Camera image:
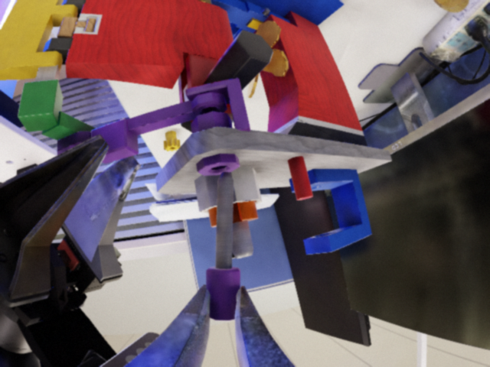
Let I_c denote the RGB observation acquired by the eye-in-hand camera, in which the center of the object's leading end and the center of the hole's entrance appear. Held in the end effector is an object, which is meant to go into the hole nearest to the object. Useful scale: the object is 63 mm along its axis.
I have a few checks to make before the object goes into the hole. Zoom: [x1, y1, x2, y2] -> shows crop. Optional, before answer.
[160, 150, 270, 260]
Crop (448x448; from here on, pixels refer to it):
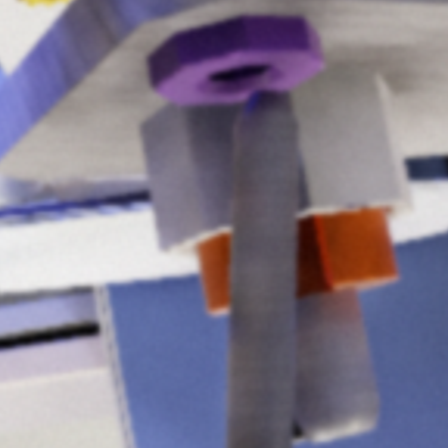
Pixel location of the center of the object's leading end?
(268, 93)
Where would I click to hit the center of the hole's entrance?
(239, 80)
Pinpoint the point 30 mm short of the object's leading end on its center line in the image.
(260, 373)
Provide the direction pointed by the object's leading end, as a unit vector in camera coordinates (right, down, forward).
[0.01, -0.98, 0.21]
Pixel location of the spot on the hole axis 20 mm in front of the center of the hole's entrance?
(271, 260)
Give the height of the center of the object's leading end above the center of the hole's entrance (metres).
0.002 m
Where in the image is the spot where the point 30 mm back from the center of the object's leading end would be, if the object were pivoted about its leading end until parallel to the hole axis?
(319, 368)
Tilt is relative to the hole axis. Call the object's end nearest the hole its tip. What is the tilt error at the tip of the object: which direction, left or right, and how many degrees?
Right, 12°
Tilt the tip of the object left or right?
Left
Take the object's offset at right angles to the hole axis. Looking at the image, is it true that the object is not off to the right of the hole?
No
